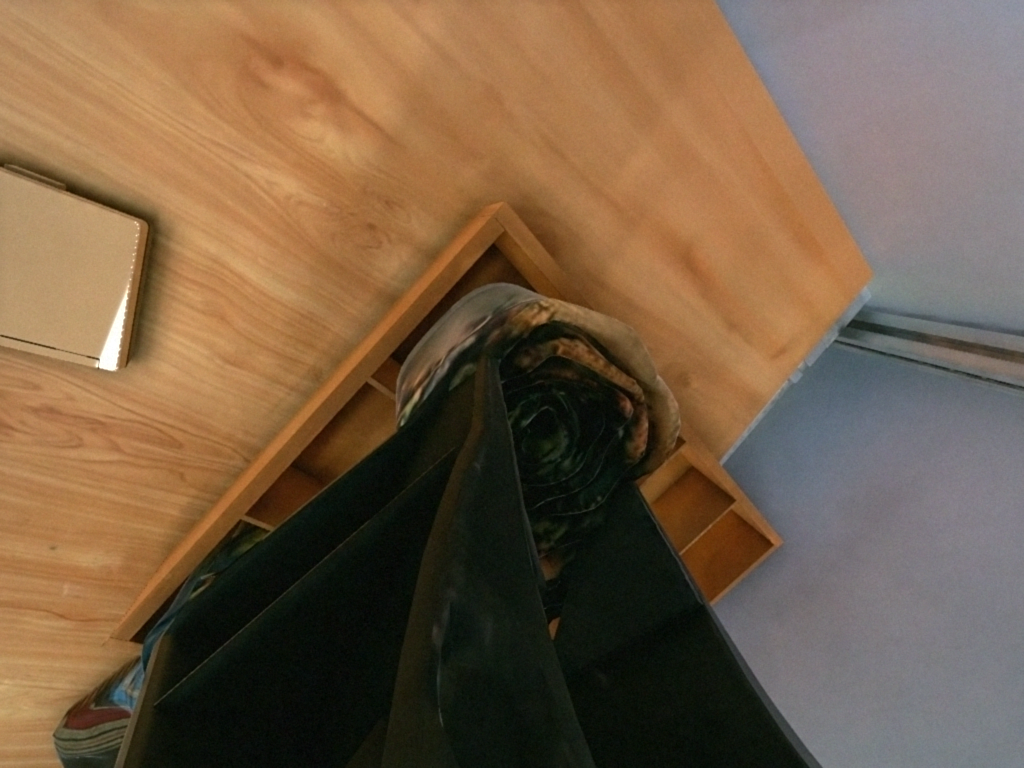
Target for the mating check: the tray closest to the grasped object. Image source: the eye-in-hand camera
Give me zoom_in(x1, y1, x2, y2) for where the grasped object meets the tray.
zoom_in(170, 120, 630, 580)
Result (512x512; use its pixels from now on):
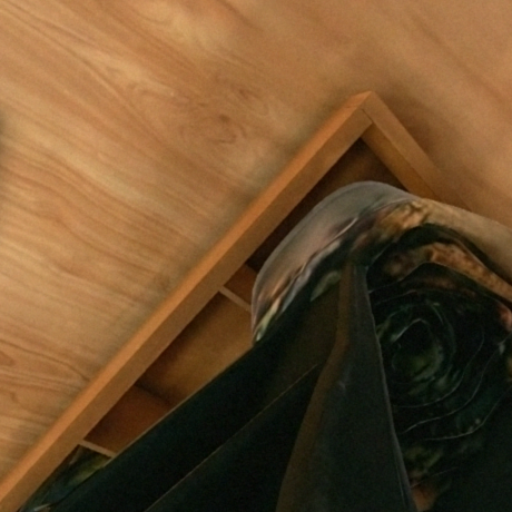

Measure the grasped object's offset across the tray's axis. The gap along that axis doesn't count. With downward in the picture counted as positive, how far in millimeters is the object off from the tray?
+7.3 mm

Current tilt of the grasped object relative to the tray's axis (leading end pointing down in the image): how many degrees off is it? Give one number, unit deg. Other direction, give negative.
1
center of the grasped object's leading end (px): [366, 293]
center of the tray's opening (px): [371, 273]
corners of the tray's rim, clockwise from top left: [372, 120], [495, 264], [370, 389], [221, 285]
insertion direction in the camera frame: [-0.28, -0.38, 0.88]
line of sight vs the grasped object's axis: 26 degrees
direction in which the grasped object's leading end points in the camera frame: [-0.29, -0.36, 0.89]
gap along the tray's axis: 3.1 mm
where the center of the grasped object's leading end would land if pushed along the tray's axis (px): [364, 291]
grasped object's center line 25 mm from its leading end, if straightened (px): [384, 320]
